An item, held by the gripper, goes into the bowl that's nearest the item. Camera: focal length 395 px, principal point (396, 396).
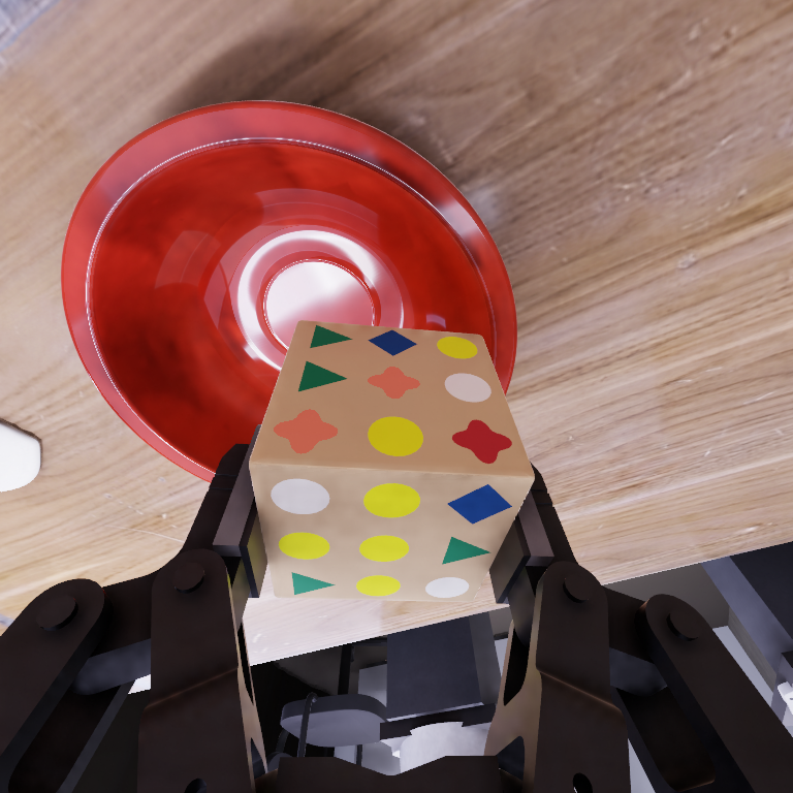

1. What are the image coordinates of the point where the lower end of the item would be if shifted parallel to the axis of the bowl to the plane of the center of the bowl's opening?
(385, 370)
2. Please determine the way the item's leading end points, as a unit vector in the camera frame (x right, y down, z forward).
[-0.02, -0.63, 0.77]
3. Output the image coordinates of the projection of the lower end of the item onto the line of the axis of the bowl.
(290, 397)
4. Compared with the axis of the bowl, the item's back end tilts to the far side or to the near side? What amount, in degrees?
3° to the far side
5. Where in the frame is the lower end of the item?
(384, 397)
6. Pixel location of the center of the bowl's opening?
(300, 369)
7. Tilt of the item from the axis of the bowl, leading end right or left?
Left
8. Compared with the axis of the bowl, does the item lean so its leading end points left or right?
Left
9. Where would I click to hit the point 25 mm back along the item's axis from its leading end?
(384, 450)
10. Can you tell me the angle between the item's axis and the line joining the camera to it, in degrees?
39
